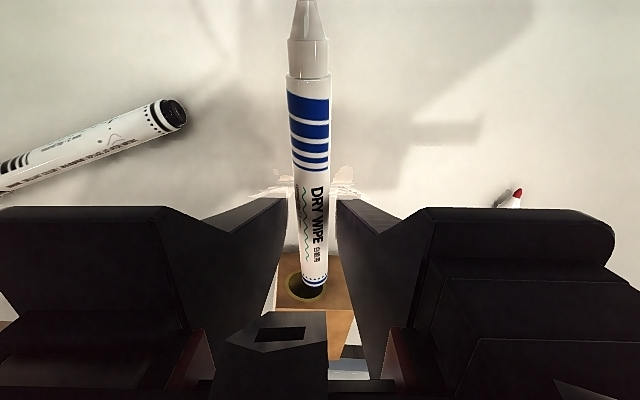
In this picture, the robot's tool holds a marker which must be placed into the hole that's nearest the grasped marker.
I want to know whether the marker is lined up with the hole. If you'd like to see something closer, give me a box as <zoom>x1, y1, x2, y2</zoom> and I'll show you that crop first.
<zoom>220, 190, 360, 330</zoom>
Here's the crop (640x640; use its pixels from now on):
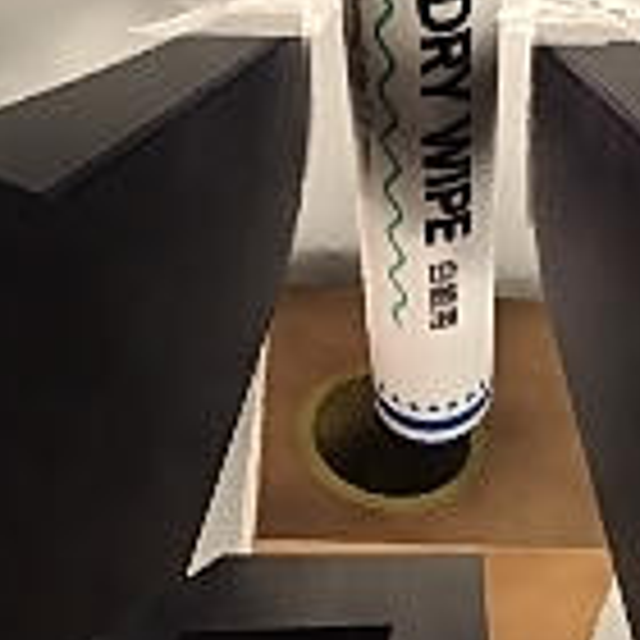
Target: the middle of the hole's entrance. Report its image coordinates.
(392, 431)
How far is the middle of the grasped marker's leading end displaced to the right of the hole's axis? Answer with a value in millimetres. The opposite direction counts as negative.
4.7
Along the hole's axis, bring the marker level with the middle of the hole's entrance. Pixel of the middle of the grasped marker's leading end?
(427, 434)
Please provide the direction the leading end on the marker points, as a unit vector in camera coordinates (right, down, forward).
[0.00, 0.78, 0.63]
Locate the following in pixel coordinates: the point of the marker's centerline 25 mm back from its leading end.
(429, 288)
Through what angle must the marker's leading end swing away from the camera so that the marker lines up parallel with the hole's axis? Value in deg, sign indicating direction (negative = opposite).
-14
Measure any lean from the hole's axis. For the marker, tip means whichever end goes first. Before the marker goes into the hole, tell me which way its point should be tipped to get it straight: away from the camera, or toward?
Toward
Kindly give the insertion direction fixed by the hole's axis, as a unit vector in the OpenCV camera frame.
[-0.17, 0.88, 0.43]
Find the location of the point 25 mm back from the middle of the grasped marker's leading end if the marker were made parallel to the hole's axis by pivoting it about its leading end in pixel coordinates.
(466, 257)
